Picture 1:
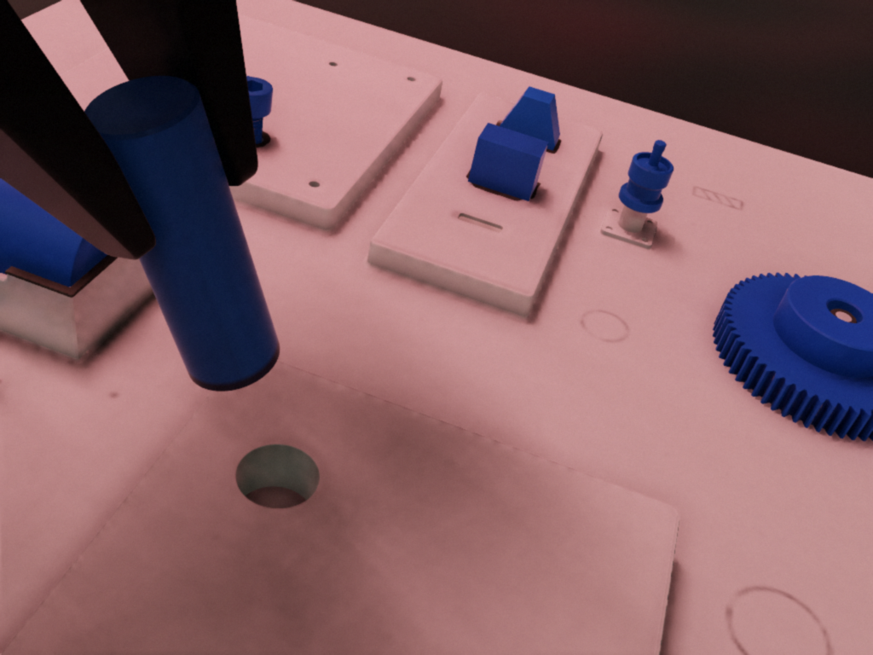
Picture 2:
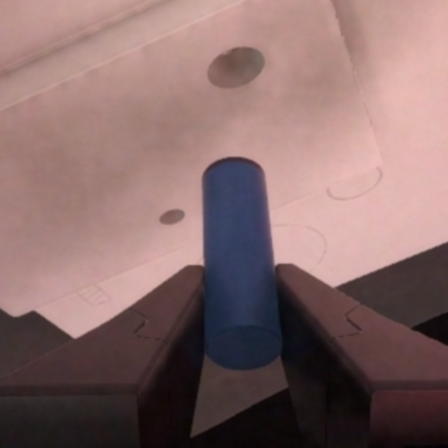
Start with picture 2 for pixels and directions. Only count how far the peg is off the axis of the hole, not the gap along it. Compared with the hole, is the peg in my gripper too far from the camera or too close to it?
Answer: It's too close to the camera.
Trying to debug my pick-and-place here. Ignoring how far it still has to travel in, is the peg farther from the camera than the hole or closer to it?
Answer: Closer
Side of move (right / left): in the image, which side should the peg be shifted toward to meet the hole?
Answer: Right
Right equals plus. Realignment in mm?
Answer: 11 mm
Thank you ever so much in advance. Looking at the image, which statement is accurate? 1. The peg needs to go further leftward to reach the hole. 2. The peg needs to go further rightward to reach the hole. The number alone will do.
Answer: 2
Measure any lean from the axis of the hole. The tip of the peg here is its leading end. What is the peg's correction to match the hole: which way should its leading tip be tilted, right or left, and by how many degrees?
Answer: Left, 10 degrees
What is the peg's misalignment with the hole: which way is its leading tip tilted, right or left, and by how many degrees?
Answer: Right, 10 degrees
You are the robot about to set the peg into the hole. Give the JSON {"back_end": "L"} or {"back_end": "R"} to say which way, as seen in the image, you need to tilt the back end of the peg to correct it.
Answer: {"back_end": "R"}
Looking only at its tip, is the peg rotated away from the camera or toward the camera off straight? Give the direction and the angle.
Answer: Away from the camera, 13°
